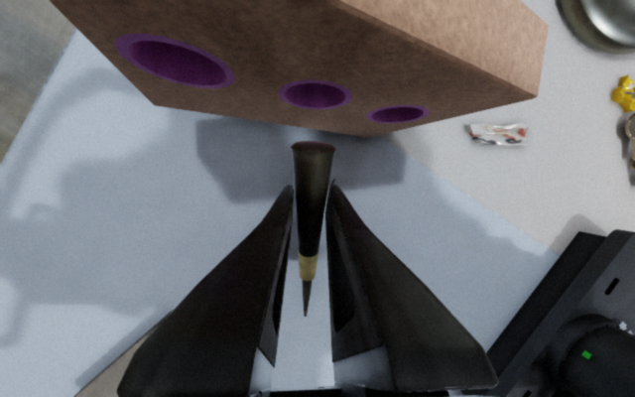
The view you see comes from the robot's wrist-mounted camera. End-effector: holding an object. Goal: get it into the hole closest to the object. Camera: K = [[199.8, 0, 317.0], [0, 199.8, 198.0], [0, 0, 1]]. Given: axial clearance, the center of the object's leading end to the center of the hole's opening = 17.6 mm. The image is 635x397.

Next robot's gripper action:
Swing the object's tail end 18 degrees toward the viewer, pivoting on its leading end. Then push it straight in.
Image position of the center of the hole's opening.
(315, 97)
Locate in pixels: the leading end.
(313, 142)
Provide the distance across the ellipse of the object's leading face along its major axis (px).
43 px
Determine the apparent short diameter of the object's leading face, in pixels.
7 px
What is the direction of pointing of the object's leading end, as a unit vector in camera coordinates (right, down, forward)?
[0.06, -0.91, -0.41]
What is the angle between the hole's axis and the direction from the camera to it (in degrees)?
70 degrees
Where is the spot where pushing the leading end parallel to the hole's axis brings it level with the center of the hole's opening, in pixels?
(315, 96)
